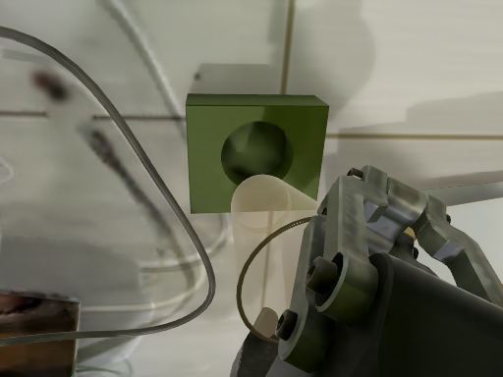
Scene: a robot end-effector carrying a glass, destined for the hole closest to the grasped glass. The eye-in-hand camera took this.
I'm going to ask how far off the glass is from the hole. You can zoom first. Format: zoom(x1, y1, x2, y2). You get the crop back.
zoom(150, 70, 430, 350)
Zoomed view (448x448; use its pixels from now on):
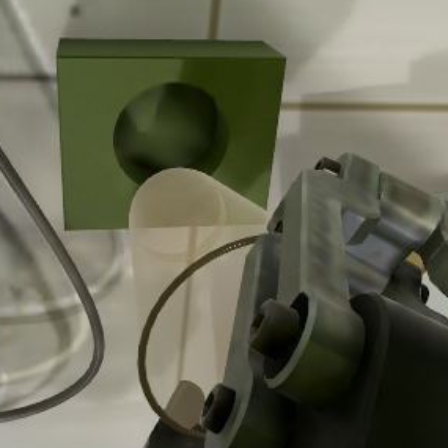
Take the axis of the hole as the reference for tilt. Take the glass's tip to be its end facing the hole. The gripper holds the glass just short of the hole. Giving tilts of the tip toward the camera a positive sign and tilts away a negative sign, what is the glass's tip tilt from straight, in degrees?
-3°
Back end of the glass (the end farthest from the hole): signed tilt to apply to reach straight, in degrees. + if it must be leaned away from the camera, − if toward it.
3°
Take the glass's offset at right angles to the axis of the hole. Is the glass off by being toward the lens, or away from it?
Away from the lens, 29.1 mm.
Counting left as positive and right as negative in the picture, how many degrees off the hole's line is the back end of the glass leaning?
-7°
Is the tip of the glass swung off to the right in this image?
No.
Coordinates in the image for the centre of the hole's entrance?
(171, 139)
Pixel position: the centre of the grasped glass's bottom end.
(175, 212)
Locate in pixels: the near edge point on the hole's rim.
(153, 85)
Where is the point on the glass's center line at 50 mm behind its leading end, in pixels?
(211, 269)
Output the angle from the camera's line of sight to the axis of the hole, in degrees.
22 degrees
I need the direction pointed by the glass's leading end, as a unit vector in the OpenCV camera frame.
[-0.22, -0.35, 0.91]
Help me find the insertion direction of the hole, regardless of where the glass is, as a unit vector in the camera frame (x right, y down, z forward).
[-0.12, -0.44, 0.89]
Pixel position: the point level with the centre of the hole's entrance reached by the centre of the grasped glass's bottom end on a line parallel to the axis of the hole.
(174, 206)
